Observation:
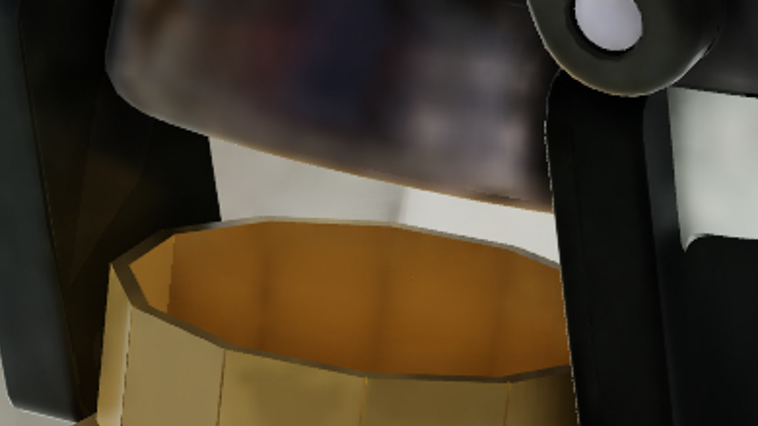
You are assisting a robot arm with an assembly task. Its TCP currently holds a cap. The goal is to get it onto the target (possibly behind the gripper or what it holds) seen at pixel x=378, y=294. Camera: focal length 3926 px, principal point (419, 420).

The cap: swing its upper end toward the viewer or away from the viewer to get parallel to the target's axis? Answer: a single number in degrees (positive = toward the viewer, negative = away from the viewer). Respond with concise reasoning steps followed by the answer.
If it were straight, the cap would be seen about 75° from end-on
It's seen about 84° from end-on
Its upper end leans 84 - 75 = 9° away from the viewer, so its lower end points toward the viewer
Final answer: 9
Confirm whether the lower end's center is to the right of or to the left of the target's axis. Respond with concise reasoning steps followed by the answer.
Lower end at (410, 161), target at (378, 294)
Gap along the axis ≈ 9.3 mm
Pushed straight on, it lands at (396, 284)
Its miss has a component of 16.5 px to the right
Scale that way ≈ 13.73 px/mm
Offset = 16.5 / 13.73 = 1.2 mm
Final answer: right
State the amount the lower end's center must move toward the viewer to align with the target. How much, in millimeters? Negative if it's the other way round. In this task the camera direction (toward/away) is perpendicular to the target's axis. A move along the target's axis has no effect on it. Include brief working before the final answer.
Lower end at (410, 161), target at (378, 294)
Gap along the axis ≈ 9.3 mm
Pushed straight on, it lands at (396, 284)
Its miss has a component of 12.6 px away from the viewer
Scale that way ≈ 3.99 px/mm
Offset = 12.6 / 3.99 = 3.2 mm
Final answer: 3.2
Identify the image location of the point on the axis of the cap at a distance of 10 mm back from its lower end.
(438, 25)
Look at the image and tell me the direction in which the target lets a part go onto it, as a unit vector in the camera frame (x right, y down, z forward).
[-0.11, 0.94, 0.32]
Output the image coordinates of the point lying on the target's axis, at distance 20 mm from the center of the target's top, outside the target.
(409, 26)
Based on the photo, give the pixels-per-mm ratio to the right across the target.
13.8
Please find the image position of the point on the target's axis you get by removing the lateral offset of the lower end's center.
(392, 170)
